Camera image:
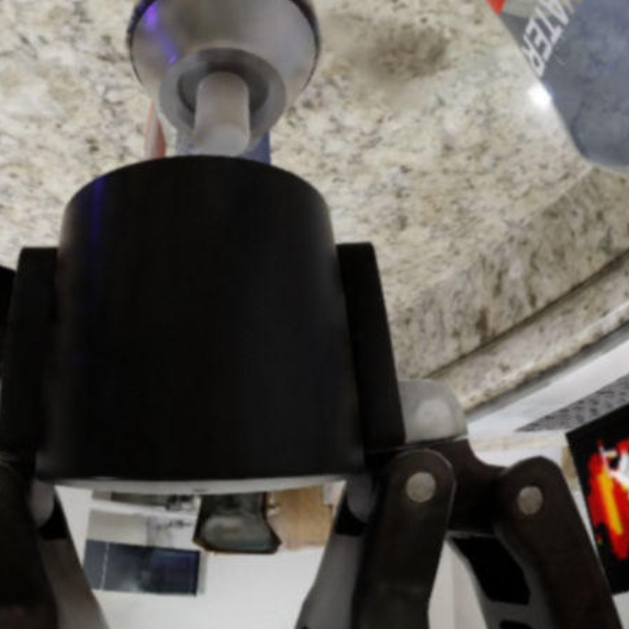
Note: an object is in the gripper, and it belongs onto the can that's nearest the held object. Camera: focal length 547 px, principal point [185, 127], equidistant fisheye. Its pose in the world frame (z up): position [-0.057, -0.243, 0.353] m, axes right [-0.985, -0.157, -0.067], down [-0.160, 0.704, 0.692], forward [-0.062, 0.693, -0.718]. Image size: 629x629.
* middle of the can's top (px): [221, 142]
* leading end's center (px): [196, 235]
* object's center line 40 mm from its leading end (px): [200, 446]
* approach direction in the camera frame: [0.07, -0.69, 0.72]
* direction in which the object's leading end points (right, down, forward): [-0.01, -0.76, 0.65]
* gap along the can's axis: 22 mm
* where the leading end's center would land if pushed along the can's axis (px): [201, 151]
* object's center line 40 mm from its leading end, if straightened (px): [181, 441]
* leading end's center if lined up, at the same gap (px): [218, 227]

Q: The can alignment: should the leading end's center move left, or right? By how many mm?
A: right, 4 mm

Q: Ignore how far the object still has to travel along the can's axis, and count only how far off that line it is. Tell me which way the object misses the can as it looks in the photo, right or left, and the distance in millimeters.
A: Left, 4 millimeters

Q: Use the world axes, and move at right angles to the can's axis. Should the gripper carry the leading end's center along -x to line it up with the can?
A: yes

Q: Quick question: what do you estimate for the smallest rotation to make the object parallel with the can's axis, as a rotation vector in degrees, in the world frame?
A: [5, 5, 0]

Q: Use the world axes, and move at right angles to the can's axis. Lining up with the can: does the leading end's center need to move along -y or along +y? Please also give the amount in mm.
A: -y, 4 mm

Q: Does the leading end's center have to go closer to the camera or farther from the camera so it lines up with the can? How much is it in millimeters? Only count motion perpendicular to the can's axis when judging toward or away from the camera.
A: closer, 3 mm

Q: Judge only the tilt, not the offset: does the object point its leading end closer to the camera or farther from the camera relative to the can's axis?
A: closer

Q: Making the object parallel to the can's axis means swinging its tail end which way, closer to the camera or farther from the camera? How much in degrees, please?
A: closer, 6 degrees
